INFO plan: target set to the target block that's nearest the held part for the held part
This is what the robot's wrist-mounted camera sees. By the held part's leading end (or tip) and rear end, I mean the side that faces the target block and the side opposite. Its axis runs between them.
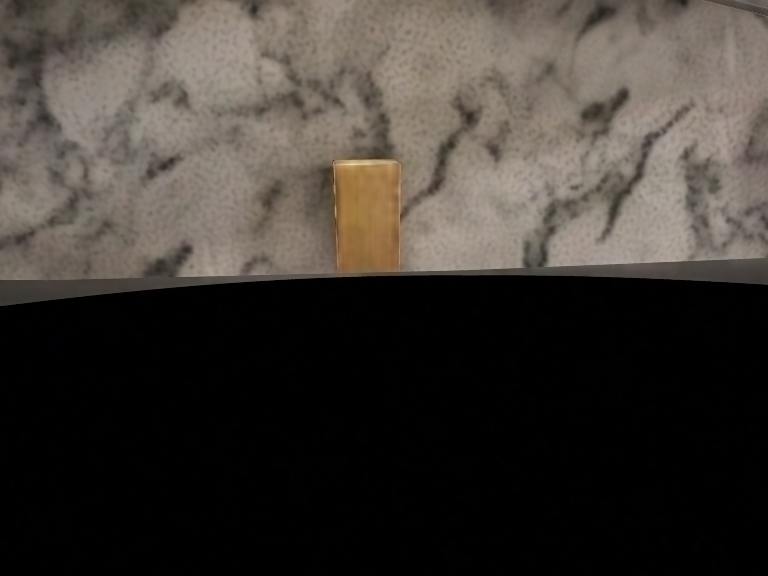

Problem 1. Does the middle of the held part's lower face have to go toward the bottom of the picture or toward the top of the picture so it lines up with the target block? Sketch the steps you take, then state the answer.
Leading end at (365, 249), target block at (363, 243)
Gap along the axis ≈ 12.2 mm
Pushed straight on, it lands at (364, 247)
Its miss has a component of 4.2 px toward the bottom of the picture
Scale that way ≈ 2.22 px/mm
Offset = 4.2 / 2.22 = 1.9 mm
=> Up
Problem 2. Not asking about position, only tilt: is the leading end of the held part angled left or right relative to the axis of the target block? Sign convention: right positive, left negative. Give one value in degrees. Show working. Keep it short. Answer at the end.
Leading end at (365, 249)
10 mm back along its center line: (368, 256)
If it were straight, that would be at (366, 250)
The difference has a component of 2.0 px right
At about 2.47 px/mm, that's 2.0 / 2.47 = 0.8 mm
Its rear end leans asin(0.8 / 10) = 5° that way, so its leading end points left
=> -5
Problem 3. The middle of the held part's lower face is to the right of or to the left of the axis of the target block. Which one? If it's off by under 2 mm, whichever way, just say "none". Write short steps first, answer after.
Leading end at (365, 249), target block at (363, 243)
Gap along the axis ≈ 12.2 mm
Pushed straight on, it lands at (364, 247)
Its miss has a component of 1.4 px right
Scale that way ≈ 2.22 px/mm
Offset = 1.4 / 2.22 = 0.6 mm
=> none
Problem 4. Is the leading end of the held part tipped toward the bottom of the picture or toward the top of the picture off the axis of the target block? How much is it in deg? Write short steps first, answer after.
Leading end at (365, 249)
10 mm back along its center line: (368, 256)
If it were straight, that would be at (366, 250)
The difference has a component of 5.8 px toward the bottom of the picture
At about 2.47 px/mm, that's 5.8 / 2.47 = 2.3 mm
Its rear end leans asin(2.3 / 10) = 13° that way, so its leading end points toward the top of the picture
=> 13° up
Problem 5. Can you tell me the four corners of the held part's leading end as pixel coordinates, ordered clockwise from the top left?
(333, 160), (394, 159), (393, 325), (339, 329)
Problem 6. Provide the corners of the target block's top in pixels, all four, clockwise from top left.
(331, 159), (388, 157), (393, 323), (339, 325)
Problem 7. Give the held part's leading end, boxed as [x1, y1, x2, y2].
[333, 159, 394, 329]
